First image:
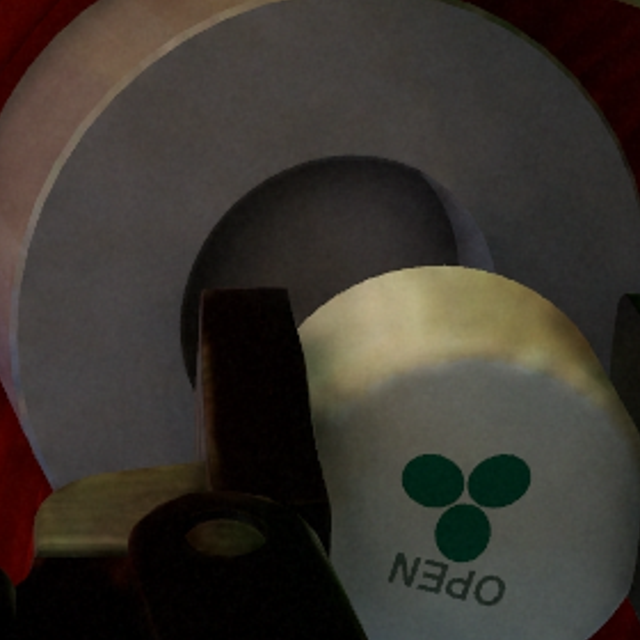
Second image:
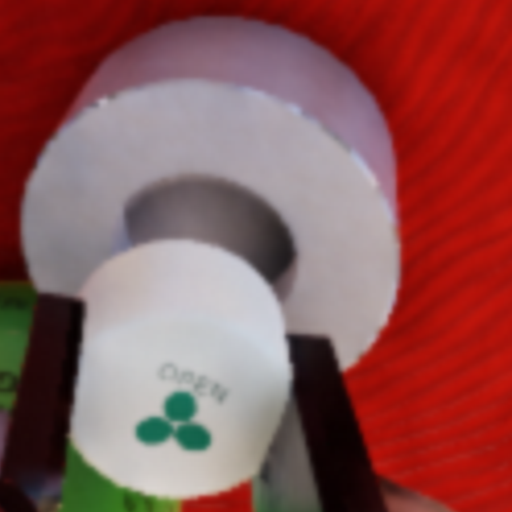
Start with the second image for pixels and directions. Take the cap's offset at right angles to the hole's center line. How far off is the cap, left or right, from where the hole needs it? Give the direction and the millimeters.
0.9 mm left
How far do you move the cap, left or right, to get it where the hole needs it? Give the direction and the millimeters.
0.9 mm right
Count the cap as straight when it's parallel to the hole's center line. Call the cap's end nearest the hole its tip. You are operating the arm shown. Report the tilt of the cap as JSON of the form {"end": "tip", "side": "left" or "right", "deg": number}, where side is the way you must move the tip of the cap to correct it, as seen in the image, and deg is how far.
{"end": "tip", "side": "right", "deg": 11}
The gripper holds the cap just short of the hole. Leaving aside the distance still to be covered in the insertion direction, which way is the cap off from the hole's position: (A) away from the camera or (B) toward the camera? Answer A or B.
B
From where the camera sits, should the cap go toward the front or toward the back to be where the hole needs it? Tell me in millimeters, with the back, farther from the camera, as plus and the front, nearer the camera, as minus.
+2.9 mm
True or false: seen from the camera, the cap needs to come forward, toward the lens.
False
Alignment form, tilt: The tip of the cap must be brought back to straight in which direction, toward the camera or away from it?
The tip must be brought back 5° toward the camera.
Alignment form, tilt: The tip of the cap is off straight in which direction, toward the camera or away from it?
The tip is off straight by 5° away from the camera.
